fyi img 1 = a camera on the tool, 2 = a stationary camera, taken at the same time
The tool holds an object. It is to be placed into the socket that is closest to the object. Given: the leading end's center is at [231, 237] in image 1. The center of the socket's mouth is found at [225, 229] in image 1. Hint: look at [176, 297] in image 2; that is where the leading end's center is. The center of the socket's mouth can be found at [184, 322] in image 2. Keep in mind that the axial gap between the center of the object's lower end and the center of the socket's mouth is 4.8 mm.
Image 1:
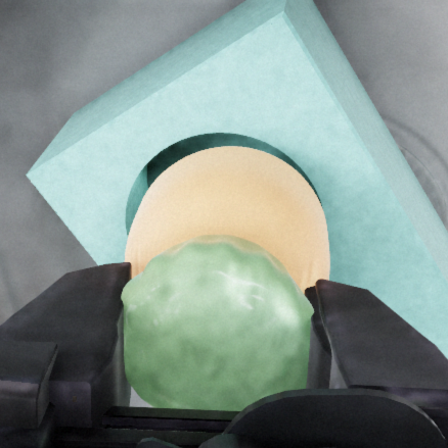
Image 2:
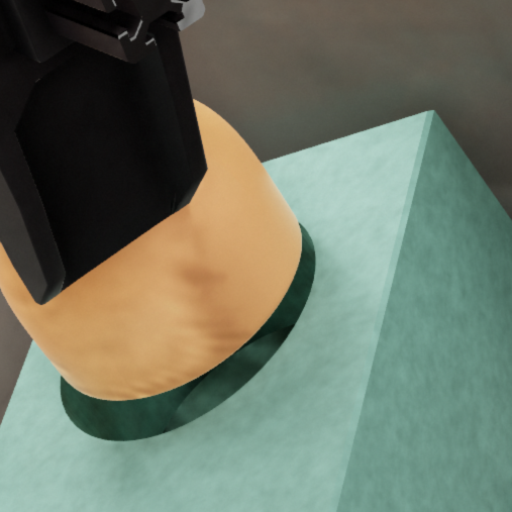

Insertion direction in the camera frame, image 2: [0.57, 0.68, 0.46]
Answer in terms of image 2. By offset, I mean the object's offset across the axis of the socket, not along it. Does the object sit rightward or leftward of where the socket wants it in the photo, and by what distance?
Rightward, 1 mm
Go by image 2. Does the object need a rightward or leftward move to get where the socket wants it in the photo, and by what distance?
Leftward, 1 mm
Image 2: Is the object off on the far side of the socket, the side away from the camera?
No
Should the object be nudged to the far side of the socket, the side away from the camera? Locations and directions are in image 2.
Yes
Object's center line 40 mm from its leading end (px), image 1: [213, 347]
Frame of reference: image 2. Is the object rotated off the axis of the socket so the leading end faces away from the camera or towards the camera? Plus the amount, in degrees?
Away, 1.3°
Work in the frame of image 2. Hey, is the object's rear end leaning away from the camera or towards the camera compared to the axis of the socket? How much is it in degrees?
Towards, 1.3°
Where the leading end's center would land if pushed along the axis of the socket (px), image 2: [196, 321]
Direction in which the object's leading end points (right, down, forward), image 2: [0.51, 0.71, 0.48]
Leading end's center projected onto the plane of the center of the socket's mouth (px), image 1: [234, 225]
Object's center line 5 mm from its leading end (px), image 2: [158, 270]
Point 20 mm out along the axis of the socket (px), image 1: [211, 280]
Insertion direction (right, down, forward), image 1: [0.13, -0.53, 0.84]
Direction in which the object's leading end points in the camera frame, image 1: [0.09, -0.48, 0.87]
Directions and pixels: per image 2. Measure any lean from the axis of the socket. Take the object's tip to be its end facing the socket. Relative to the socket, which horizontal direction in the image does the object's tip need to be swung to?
Right
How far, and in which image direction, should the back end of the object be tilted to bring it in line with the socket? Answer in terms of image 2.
3.6° to the left
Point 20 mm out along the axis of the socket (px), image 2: [101, 220]
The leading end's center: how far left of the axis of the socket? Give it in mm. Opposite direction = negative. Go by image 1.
-2
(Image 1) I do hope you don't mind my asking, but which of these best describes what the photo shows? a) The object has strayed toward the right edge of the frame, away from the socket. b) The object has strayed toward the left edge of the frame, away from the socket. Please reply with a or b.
a
